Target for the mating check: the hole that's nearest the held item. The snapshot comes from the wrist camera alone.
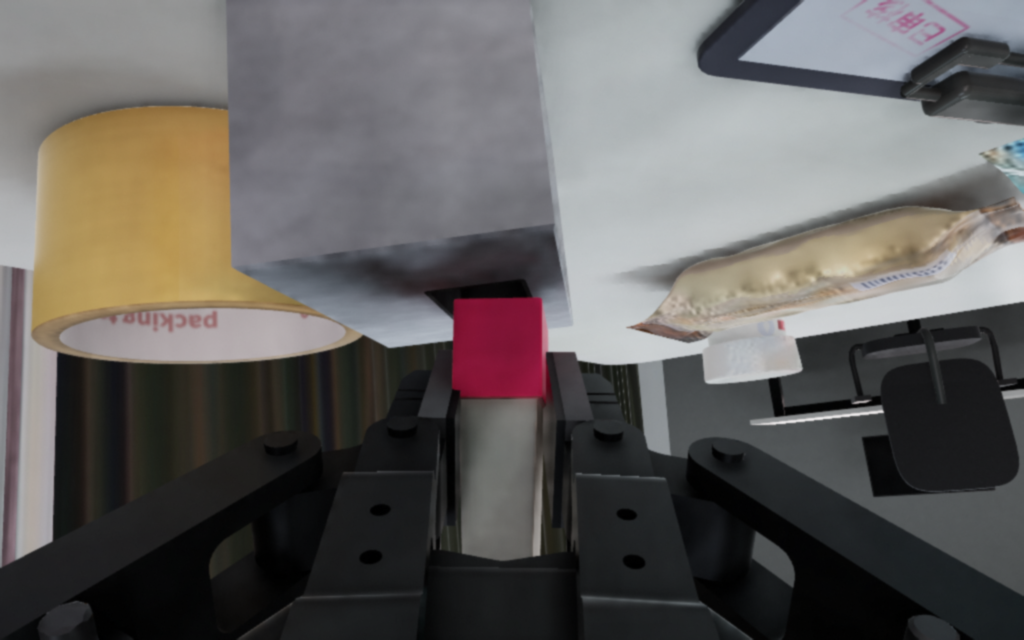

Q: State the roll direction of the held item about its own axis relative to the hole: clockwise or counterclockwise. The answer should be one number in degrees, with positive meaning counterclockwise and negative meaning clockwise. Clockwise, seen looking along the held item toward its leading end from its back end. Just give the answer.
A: -2
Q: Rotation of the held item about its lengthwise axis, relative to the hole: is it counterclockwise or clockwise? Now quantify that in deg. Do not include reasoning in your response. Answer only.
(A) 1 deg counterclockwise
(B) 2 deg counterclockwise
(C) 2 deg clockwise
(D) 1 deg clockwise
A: C
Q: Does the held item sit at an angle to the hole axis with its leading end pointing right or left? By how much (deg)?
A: right, 6 deg
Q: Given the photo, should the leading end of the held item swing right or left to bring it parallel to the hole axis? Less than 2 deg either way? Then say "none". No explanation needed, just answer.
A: left
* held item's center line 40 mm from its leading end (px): (505,503)
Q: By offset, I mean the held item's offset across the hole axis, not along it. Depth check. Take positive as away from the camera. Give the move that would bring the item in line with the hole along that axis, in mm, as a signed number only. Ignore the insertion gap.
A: +13.2
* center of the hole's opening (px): (489,306)
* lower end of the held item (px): (506,317)
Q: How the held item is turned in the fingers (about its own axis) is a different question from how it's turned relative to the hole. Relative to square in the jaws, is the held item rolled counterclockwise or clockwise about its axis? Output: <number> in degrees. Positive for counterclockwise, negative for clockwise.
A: 5
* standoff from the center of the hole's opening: 5.7 mm
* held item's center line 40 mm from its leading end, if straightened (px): (524,502)
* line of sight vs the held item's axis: 78 deg
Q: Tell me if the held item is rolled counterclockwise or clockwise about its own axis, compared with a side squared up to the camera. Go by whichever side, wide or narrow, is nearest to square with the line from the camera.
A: counterclockwise
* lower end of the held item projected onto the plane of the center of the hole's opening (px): (503,292)
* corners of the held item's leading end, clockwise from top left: (453,298), (541,297), (548,331), (478,332)
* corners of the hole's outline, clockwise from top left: (429,293), (521,281), (536,317), (464,326)
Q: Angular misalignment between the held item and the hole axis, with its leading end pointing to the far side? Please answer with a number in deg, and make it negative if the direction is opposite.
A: 0
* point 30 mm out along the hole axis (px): (501,431)
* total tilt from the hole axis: 6 deg
